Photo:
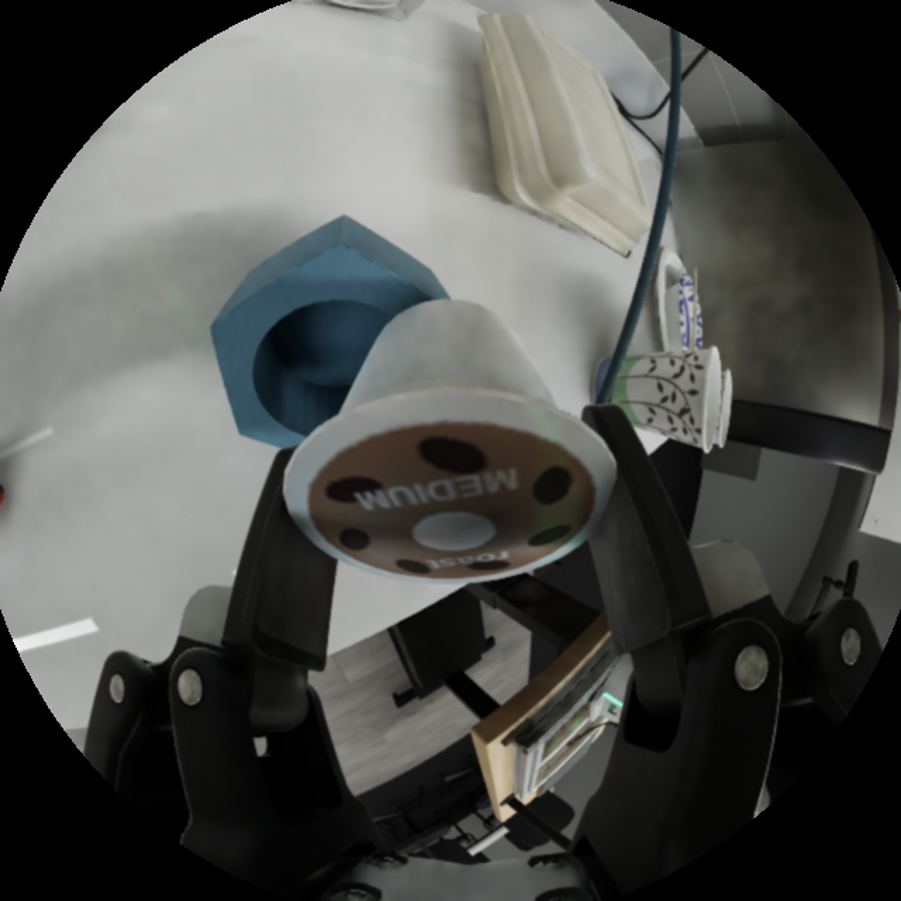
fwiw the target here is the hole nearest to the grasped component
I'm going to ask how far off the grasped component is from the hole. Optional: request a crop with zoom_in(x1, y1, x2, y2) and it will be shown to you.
zoom_in(110, 90, 670, 650)
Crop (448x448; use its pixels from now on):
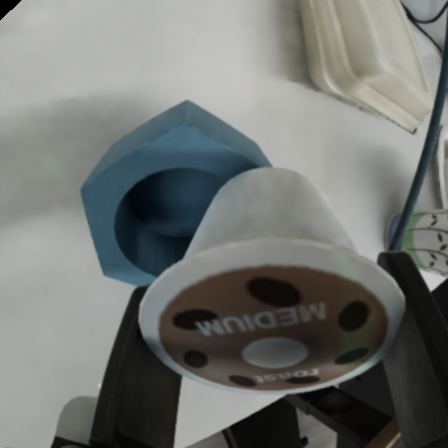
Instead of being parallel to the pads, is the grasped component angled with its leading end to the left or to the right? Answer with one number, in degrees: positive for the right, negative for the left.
0
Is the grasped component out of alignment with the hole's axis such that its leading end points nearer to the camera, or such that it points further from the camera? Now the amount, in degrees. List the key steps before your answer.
If it were straight, the grasped component would be seen about 38° from end-on
It's seen about 33° from end-on
Its tail end leans 38 - 33 = 5° nearer to the camera, so its leading end points further from the camera
Answer: further, 5 degrees
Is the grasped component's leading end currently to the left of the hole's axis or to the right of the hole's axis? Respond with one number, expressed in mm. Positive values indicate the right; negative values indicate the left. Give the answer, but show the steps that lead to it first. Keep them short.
Leading end at [270, 221], hole at [181, 232]
Gap along the axis ≈ 5.8 mm
Pushed straight in, it lands at [265, 211]
Its miss has a component of 86.9 px to the right
Scale that way ≈ 3.13 px/mm
Offset = 86.9 / 3.13 = 27.8 mm
Answer: +27.8
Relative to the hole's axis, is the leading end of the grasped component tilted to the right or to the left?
right
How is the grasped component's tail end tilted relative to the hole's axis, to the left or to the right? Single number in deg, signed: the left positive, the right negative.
+13
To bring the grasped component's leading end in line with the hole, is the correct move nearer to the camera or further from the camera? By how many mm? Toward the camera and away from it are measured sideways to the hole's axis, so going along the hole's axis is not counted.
further, 0.9 mm
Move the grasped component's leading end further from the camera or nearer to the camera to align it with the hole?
further
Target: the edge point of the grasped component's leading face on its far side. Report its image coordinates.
[272, 265]
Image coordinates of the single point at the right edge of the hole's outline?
[249, 216]
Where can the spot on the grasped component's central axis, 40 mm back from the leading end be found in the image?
[273, 333]
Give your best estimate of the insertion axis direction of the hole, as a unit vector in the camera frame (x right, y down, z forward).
[-0.26, -0.75, 0.61]
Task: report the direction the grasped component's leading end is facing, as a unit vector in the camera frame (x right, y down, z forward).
[-0.02, -0.74, 0.68]
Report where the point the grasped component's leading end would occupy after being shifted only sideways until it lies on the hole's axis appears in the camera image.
[182, 243]
